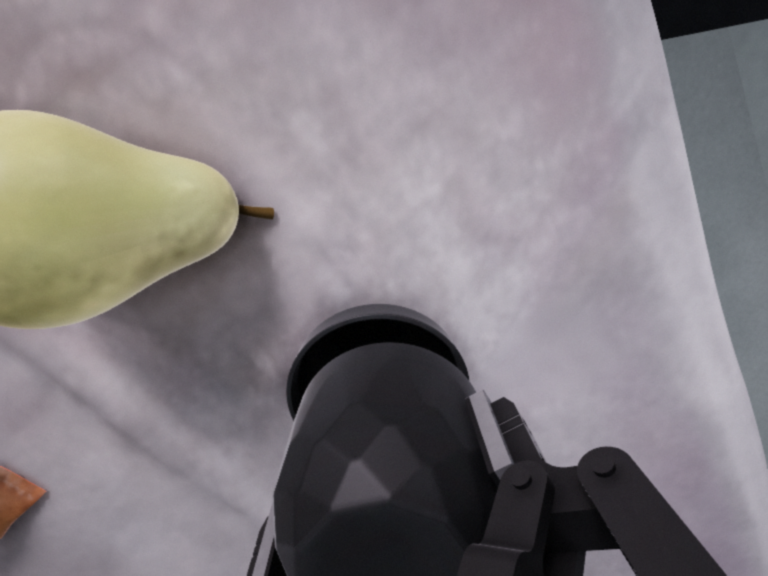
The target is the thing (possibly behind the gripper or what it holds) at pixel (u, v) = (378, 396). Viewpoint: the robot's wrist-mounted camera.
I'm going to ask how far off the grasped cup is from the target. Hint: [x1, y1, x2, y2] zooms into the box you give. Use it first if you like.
[150, 106, 620, 576]
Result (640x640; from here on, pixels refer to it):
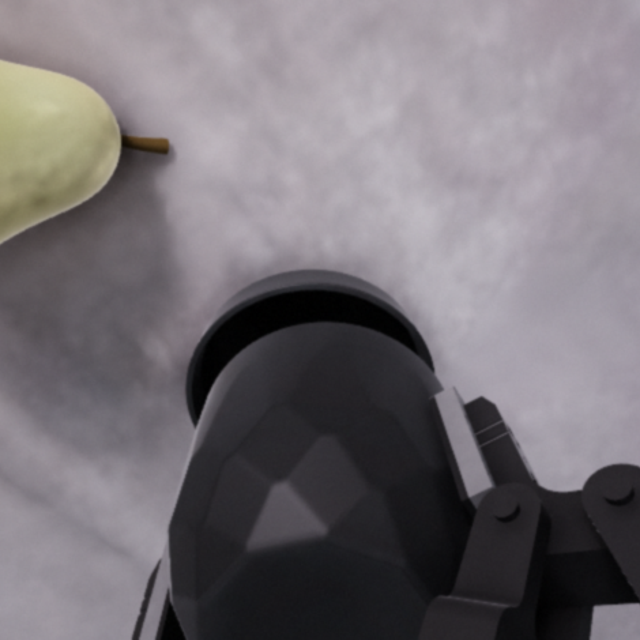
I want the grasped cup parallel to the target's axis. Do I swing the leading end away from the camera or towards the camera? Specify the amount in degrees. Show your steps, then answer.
Leading end at [327, 439]
50 mm back along its center line: [322, 571]
If it were straight, that would be at [340, 595]
The difference has a component of 22.3 px towards the camera
At about 3.17 px/mm, that's 22.3 / 3.17 = 7.0 mm
Its tail end leans asin(7.0 / 50) = 8° that way, so its leading end points away from the camera
=> Towards, 8°
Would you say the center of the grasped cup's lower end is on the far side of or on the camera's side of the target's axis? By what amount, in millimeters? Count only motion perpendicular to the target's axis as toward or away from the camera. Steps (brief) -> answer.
Leading end at [327, 439], target at [311, 395]
Gap along the axis ≈ 21.9 mm
Pushed straight in, it lands at [323, 393]
Its miss has a component of 0.8 px towards the camera
Scale that way ≈ 2.47 px/mm
Offset = 0.8 / 2.47 = 0.3 mm
=> Camera's side, 0.3 mm
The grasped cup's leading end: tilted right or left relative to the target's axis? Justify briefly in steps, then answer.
Leading end at [327, 439]
50 mm back along its center line: [322, 571]
If it were straight, that would be at [340, 595]
The difference has a component of 15.6 px left
At about 4.57 px/mm, that's 15.6 / 4.57 = 3.4 mm
Its tail end leans asin(3.4 / 50) = 4° that way, so its leading end points right
=> Right
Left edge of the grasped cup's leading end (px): [202, 443]
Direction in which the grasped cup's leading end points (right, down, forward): [0.03, -0.27, 0.96]
